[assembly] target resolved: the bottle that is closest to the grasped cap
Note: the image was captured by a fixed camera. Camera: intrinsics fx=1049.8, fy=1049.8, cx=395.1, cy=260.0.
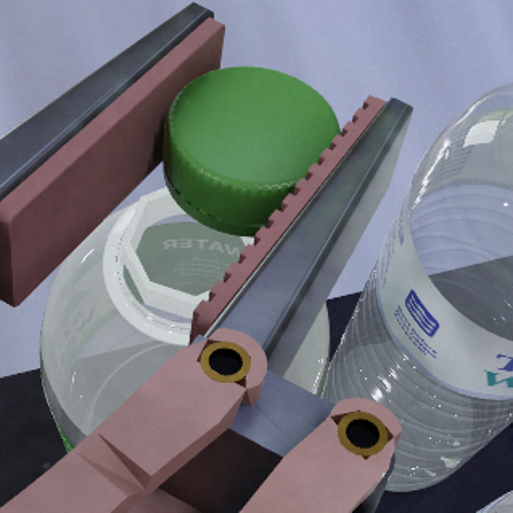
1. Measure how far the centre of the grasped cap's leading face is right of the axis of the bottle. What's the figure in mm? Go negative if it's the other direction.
+8.6
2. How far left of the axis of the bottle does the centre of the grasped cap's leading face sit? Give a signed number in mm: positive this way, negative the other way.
-8.6
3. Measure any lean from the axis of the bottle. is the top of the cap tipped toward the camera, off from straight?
no
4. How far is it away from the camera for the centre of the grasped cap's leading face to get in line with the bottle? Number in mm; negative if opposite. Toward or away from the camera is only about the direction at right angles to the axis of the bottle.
-9.9
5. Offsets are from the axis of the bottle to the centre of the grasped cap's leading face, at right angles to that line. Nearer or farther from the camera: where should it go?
nearer
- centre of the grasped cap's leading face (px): (249, 170)
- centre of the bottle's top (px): (192, 239)
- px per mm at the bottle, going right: 5.9
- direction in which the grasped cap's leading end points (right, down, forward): [-0.19, 0.60, 0.78]
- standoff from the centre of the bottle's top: 8.7 mm
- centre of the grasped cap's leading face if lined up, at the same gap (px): (193, 218)
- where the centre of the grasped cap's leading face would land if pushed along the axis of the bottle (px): (246, 193)
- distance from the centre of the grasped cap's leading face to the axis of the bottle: 13.1 mm
